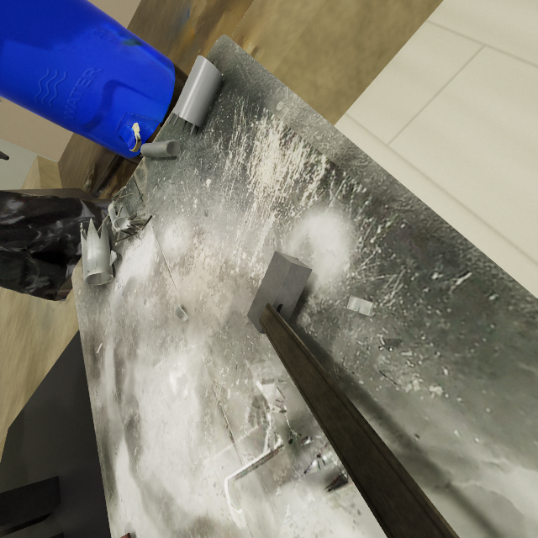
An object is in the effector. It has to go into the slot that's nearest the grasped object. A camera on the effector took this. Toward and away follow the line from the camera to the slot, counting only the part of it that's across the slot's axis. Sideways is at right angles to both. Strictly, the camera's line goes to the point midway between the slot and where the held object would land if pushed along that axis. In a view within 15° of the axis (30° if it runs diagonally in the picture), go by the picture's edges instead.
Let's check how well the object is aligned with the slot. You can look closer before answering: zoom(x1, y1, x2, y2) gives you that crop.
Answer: zoom(240, 260, 340, 360)
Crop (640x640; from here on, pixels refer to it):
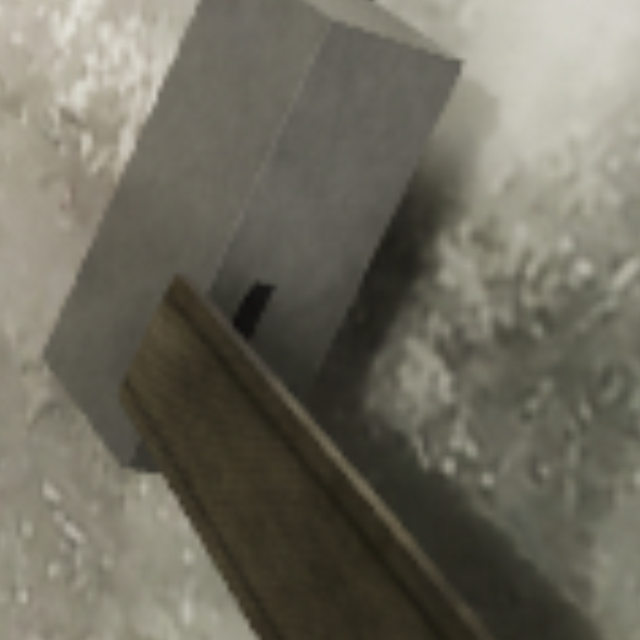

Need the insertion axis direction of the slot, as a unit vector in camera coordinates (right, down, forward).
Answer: [-0.41, -0.36, 0.83]

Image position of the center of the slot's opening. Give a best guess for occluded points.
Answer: x=231, y=351

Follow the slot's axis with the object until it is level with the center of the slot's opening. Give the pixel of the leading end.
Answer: x=144, y=327

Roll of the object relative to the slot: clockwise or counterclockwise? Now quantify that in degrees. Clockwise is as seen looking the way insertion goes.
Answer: 0°

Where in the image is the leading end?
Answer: x=152, y=337

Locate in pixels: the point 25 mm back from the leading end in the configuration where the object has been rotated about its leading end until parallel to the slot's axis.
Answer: x=246, y=449

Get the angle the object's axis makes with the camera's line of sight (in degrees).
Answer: 38

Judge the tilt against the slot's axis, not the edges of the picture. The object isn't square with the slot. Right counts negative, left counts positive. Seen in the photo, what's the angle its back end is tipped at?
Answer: 3°

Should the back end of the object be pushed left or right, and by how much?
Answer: Right, 3°

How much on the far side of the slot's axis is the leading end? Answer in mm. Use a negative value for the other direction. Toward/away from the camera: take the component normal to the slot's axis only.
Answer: -11.7

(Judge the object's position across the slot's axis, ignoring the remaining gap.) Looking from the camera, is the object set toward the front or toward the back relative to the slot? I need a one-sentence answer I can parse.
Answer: It is set toward the front.

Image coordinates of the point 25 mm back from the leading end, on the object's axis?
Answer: x=234, y=456

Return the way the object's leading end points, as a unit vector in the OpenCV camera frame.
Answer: [-0.36, -0.39, 0.85]
